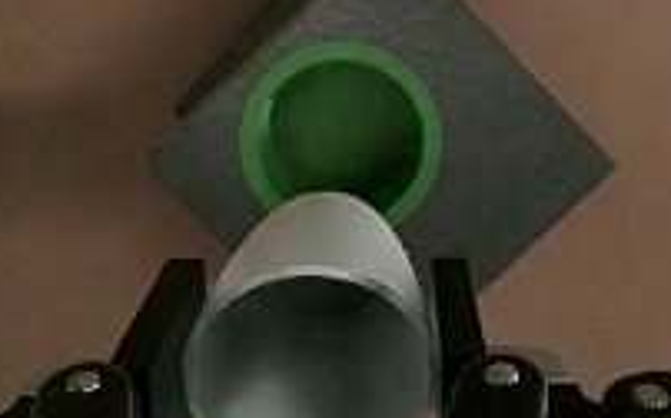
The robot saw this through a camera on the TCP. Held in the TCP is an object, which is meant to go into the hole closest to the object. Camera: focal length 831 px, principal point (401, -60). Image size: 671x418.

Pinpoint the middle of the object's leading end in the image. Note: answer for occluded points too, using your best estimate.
(326, 248)

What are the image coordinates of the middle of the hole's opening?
(341, 142)

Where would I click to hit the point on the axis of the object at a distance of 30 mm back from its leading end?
(314, 352)

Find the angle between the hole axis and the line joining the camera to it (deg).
16.0 degrees

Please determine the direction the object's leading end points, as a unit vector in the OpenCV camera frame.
[-0.02, -0.24, 0.97]

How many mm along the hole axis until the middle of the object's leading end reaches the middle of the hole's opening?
Unclear from this far: about 22 to 45 mm. A closer look would settle it.

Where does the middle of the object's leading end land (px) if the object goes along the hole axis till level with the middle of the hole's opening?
(336, 189)

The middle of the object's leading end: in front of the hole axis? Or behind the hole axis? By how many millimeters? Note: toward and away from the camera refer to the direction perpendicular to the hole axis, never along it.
behind, 12 mm

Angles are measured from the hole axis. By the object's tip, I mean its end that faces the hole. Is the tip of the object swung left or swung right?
It's swung left.

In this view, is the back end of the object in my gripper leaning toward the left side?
No

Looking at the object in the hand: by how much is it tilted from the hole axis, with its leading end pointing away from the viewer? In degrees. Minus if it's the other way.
-11.8
